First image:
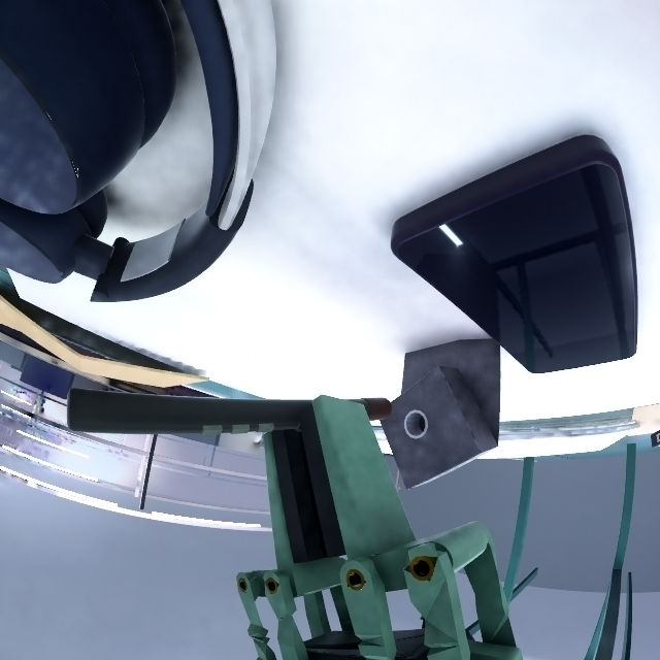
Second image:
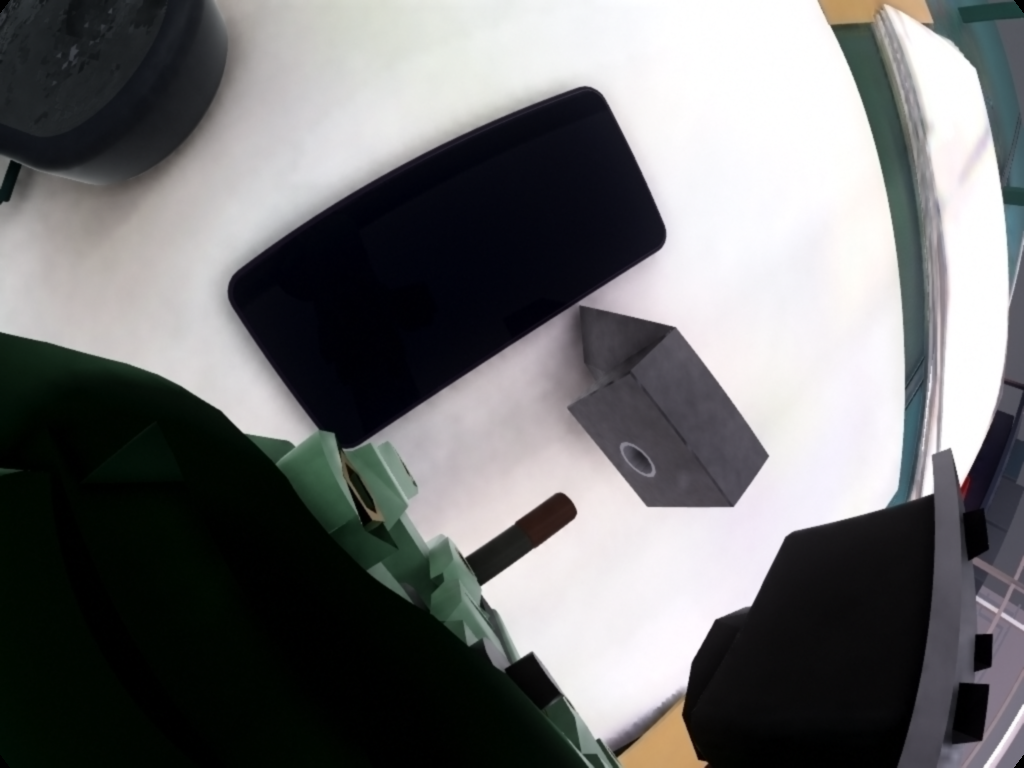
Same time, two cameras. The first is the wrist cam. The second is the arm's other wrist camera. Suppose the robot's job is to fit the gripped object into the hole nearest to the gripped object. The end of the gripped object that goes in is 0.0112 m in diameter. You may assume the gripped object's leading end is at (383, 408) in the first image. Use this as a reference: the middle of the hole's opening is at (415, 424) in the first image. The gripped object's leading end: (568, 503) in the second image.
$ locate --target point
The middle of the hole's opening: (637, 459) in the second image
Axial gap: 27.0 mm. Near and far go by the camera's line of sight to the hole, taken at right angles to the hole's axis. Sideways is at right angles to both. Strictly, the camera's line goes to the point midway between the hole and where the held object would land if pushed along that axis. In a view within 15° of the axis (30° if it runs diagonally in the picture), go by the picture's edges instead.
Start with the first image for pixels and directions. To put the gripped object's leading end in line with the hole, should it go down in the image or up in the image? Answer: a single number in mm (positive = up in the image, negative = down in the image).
-9.6

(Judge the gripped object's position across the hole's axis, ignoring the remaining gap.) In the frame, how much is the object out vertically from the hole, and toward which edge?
9.6 mm, toward the top edge

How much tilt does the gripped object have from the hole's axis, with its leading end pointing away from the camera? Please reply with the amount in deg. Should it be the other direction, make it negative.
10

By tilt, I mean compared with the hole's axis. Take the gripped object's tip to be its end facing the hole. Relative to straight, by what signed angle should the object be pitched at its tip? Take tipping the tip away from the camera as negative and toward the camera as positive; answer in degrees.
+10°

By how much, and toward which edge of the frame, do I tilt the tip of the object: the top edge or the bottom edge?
3° toward the bottom edge

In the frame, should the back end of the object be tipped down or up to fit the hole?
up

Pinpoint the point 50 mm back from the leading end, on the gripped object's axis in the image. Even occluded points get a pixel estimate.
(315, 413)

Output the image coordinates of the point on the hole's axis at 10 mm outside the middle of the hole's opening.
(404, 425)

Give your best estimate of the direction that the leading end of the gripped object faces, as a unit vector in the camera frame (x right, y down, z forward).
[0.65, 0.15, 0.74]

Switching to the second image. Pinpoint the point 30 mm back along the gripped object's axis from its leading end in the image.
(499, 553)

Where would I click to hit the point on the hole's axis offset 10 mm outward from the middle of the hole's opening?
(618, 479)

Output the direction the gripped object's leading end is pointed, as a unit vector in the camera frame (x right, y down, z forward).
[0.79, -0.45, 0.42]

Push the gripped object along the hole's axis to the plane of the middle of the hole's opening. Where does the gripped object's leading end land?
(619, 453)

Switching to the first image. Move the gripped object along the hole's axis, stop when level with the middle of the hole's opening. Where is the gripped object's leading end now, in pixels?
(414, 407)

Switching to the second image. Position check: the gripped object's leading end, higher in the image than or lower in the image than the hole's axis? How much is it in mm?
Higher, 6.4 mm

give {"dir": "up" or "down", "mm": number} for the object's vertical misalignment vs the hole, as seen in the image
{"dir": "up", "mm": 6.4}

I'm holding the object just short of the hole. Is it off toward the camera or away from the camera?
It's off away from the camera.

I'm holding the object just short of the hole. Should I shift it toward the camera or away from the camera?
I should shift it toward the camera.
